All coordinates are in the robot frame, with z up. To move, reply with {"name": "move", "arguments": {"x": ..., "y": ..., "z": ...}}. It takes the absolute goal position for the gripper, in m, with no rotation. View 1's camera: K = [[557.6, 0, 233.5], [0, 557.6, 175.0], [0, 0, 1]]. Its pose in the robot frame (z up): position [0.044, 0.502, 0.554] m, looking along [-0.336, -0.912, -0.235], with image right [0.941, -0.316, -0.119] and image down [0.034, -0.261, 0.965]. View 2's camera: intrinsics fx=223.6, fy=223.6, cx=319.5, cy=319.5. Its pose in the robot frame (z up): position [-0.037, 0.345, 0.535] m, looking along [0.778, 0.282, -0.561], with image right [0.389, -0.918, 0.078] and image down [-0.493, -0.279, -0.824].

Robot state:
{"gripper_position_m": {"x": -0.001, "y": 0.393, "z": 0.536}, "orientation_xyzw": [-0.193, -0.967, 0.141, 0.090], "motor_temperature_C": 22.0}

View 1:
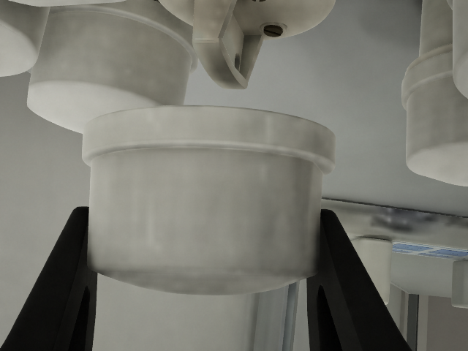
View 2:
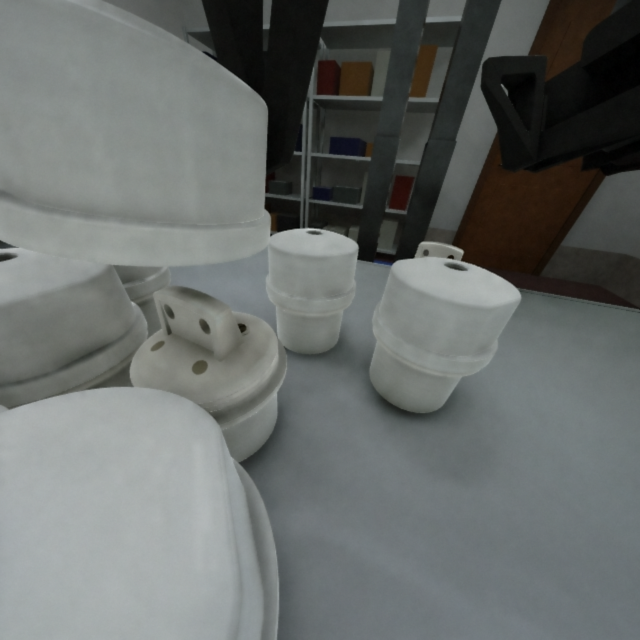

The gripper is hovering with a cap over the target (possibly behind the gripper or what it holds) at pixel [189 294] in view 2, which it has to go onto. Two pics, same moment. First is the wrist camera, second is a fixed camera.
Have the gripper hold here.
{"name": "move", "arguments": {"x": -0.001, "y": 0.393, "z": 0.536}}

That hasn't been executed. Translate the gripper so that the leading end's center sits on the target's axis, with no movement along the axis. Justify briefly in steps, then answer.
Now at {"x": -0.001, "y": 0.393, "z": 0.536}
Move by {"x": -0.002, "y": -0.005, "z": 0.000}
x: -0.001 - 0.002 = -0.003
y: 0.393 - 0.005 = 0.388
z: 0.536 + 0.000 = 0.536
Answer: {"name": "move", "arguments": {"x": -0.003, "y": 0.388, "z": 0.536}}
